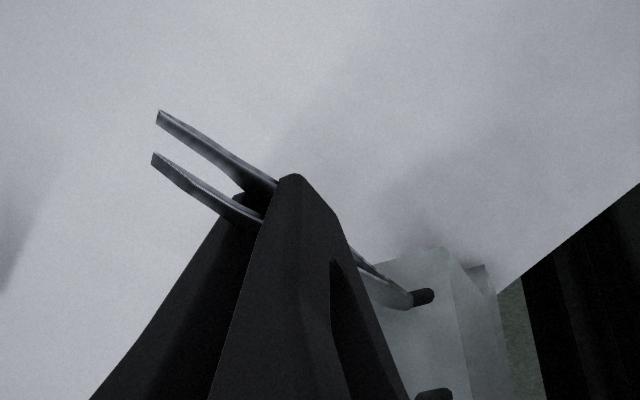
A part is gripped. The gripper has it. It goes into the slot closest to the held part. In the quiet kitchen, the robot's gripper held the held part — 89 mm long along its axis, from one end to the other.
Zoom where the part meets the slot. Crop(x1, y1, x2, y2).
crop(340, 250, 470, 380)
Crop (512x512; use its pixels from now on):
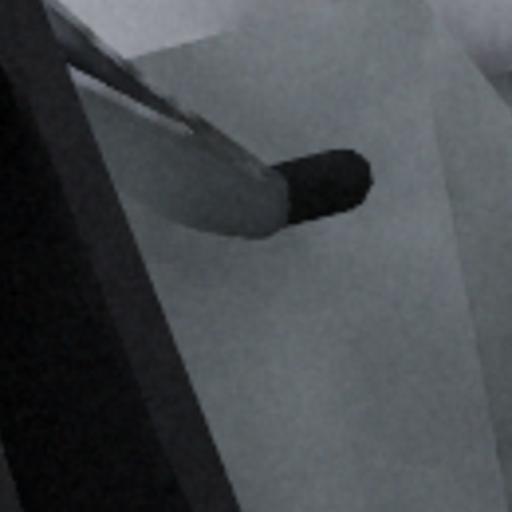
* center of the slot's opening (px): (302, 190)
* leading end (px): (262, 225)
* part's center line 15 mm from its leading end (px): (159, 155)
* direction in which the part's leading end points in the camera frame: [0.46, 0.37, 0.80]
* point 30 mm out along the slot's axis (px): (112, 9)
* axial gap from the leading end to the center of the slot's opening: 1 mm
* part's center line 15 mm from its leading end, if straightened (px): (171, 144)
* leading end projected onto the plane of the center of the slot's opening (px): (267, 230)
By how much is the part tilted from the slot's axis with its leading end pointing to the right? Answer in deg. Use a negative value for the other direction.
3
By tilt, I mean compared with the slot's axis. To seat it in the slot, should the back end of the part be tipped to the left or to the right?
right
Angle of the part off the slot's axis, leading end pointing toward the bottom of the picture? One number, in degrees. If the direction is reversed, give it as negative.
-2
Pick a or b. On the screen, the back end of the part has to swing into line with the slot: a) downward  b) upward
b
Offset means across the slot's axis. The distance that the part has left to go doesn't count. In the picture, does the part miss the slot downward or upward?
It misses downward in the picture.
